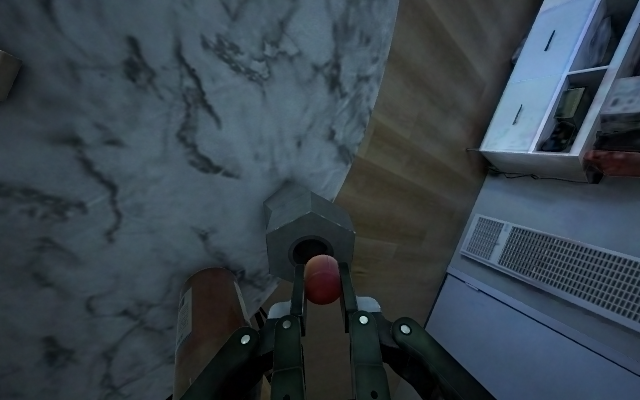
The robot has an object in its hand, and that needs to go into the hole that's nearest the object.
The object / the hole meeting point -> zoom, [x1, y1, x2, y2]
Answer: [260, 220, 360, 320]
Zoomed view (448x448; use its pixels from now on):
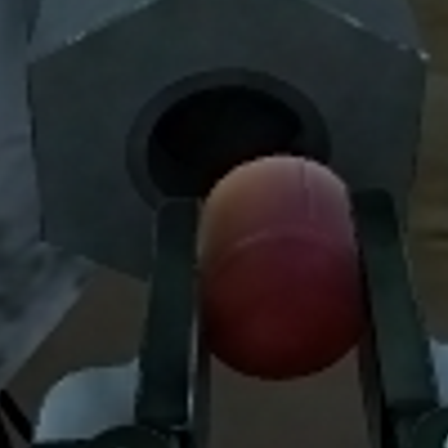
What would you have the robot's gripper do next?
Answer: Swing the object's back end 8.5° farther from the camera, pivoting on its leading end. Move the object 7.4 mm left. Then guide it straight in.
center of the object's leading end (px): (278, 226)
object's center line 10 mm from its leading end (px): (282, 267)
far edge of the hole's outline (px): (233, 218)
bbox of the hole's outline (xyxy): [145, 86, 309, 218]
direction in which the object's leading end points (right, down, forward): [-0.05, -0.28, 0.96]
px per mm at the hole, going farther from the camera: 4.6
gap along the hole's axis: 18.7 mm
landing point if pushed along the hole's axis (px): (270, 148)
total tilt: 8.5°
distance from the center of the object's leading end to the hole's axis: 7.4 mm
